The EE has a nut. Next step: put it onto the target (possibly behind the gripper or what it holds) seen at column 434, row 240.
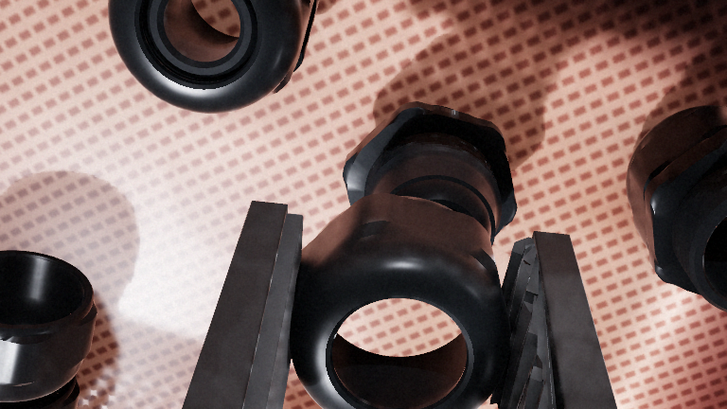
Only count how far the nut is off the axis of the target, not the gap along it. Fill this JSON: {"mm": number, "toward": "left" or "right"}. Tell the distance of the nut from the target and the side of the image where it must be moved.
{"mm": 7.9, "toward": "right"}
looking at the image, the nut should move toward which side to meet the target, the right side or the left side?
the right side
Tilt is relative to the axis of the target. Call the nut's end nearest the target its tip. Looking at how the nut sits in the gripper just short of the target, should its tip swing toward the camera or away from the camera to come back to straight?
Its tip should swing 2° toward the camera.
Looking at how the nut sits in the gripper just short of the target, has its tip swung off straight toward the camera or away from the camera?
Its tip has swung 2° away from the camera.
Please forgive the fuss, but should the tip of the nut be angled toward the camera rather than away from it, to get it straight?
Yes
